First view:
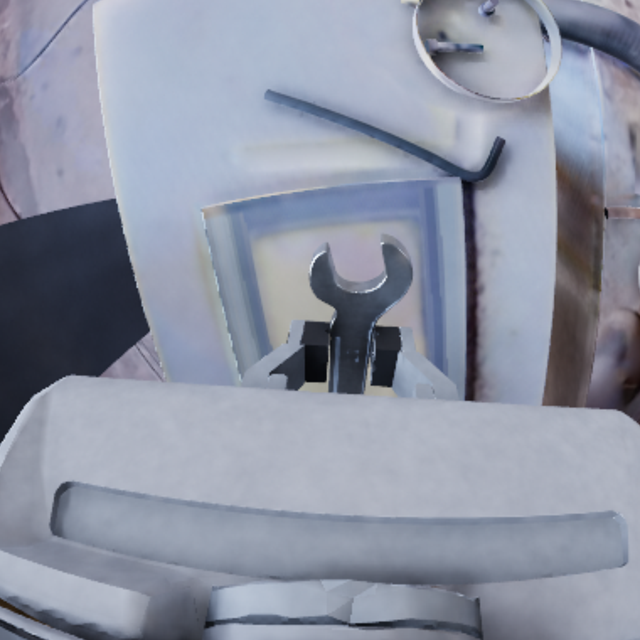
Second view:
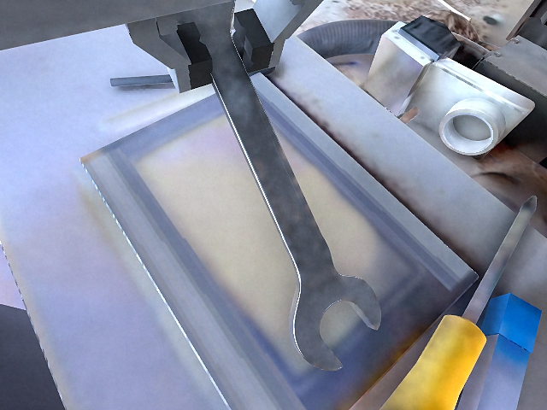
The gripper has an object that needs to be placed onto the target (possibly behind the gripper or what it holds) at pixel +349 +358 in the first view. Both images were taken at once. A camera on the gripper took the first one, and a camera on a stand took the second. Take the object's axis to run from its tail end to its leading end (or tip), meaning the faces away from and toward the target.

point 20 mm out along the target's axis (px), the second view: (264, 195)
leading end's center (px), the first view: (342, 401)
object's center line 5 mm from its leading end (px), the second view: (262, 154)
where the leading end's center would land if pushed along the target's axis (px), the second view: (260, 211)
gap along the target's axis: 0.0512 m
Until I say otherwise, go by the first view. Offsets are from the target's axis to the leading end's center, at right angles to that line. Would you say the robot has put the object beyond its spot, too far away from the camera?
No
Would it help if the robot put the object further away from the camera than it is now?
Yes
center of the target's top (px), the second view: (264, 212)
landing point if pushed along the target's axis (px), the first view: (346, 356)
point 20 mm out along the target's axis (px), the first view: (348, 374)
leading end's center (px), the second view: (260, 158)
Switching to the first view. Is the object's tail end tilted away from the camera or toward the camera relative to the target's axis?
away
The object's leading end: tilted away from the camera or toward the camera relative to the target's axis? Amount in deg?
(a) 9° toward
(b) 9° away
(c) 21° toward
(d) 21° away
c
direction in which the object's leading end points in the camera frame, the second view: [-0.21, 0.17, 0.96]
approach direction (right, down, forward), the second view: [-0.03, 0.47, 0.88]
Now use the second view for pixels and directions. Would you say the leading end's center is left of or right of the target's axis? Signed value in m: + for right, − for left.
-0.0020
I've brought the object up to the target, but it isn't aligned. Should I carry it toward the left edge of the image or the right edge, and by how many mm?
The right edge, 2.0 mm
